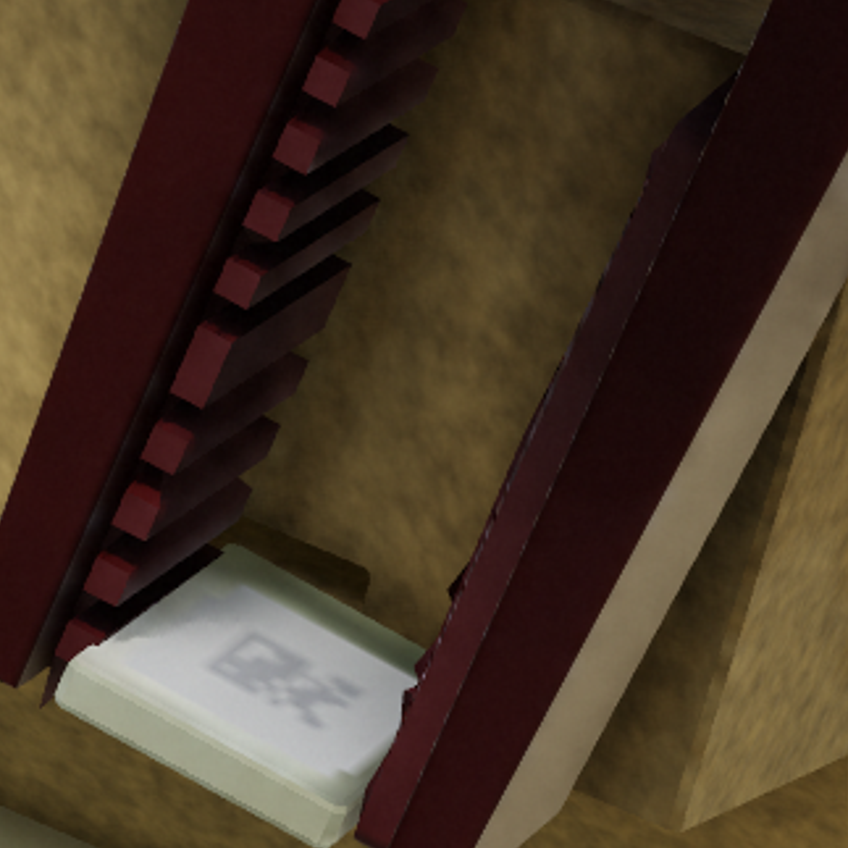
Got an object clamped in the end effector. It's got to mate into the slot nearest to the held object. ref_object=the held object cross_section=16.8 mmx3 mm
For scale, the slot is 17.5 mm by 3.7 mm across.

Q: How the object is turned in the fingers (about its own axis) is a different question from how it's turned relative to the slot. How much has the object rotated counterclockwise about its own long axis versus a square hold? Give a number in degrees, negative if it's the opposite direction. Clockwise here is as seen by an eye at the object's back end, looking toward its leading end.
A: -1.0
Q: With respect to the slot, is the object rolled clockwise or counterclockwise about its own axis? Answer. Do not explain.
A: clockwise
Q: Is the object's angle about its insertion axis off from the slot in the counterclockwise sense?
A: No.
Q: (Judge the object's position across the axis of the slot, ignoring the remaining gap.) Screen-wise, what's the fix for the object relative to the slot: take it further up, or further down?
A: Take it further up on the screen.
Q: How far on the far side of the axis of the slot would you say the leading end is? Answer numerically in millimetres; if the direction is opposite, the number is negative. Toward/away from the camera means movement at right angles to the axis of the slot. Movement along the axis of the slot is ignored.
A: -9.4
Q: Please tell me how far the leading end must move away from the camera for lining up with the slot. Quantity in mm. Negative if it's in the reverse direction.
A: 9.4
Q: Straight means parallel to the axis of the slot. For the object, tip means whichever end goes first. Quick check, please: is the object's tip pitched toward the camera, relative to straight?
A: No
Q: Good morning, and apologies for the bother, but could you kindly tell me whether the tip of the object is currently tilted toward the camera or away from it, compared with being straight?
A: Away
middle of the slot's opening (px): x=227, y=543
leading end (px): x=353, y=633
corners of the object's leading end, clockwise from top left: x=231, y=536, x=497, y=683, x=475, y=729, x=210, y=582
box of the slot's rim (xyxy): [82, 455, 372, 632]
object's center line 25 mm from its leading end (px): x=199, y=751
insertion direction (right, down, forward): [0.39, -0.18, 0.91]
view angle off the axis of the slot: 27.9°
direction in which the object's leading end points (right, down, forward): [0.28, -0.25, 0.93]
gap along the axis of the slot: 7.7 mm
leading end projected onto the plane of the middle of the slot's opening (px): x=413, y=609
